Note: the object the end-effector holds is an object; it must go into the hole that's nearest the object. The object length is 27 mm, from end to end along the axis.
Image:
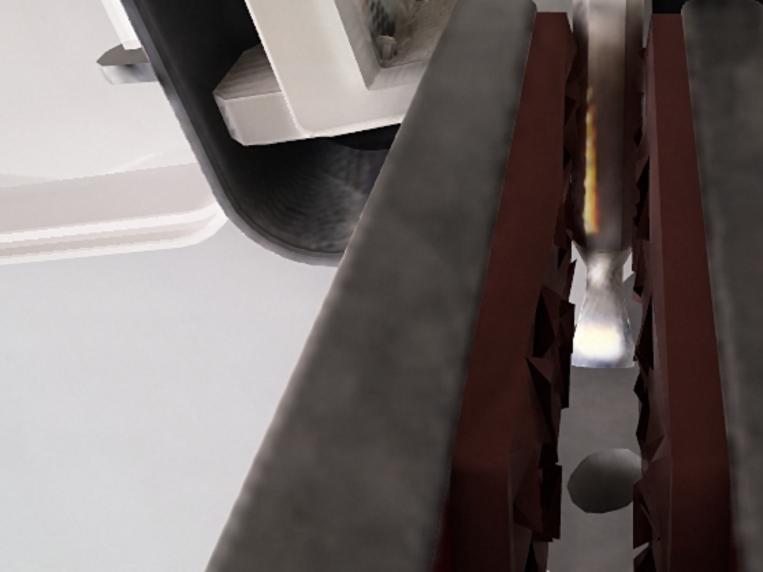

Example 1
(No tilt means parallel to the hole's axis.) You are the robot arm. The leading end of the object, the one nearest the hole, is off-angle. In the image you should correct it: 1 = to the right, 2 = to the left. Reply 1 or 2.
1
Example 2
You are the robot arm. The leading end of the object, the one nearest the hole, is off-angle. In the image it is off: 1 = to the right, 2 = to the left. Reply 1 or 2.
2
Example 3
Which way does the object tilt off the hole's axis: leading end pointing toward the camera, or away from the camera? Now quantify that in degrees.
toward, 9°
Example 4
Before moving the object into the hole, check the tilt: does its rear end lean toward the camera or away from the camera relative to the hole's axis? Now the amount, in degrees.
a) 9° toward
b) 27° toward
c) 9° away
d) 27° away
c
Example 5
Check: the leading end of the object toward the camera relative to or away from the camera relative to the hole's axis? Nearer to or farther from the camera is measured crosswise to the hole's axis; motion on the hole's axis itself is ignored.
toward
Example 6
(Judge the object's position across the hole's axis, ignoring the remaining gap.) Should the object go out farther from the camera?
Yes
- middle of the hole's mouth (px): (607, 479)
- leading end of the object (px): (603, 365)
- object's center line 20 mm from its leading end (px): (607, 90)
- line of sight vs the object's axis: 60°
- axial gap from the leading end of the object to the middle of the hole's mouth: 12.9 mm
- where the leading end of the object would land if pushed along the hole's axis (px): (643, 495)
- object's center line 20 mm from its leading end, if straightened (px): (526, 122)
